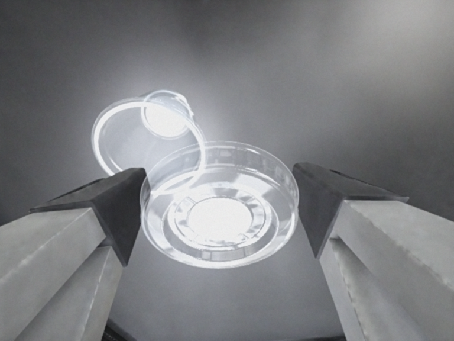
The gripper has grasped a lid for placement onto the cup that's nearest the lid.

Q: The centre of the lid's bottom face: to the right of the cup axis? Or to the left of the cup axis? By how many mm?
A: Right, 25.8 mm
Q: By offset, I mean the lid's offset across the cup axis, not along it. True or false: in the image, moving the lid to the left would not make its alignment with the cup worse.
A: True
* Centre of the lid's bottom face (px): (220, 208)
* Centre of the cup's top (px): (151, 154)
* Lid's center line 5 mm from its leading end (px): (220, 221)
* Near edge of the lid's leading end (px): (242, 143)
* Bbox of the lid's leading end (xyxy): [140, 141, 298, 253]
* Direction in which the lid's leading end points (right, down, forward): [-0.03, -0.61, 0.79]
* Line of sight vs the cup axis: 37 degrees
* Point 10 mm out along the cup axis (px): (144, 170)
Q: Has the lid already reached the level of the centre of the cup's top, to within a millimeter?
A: No
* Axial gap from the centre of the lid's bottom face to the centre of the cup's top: 26.4 mm
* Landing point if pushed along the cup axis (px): (219, 158)
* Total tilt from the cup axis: 0 degrees
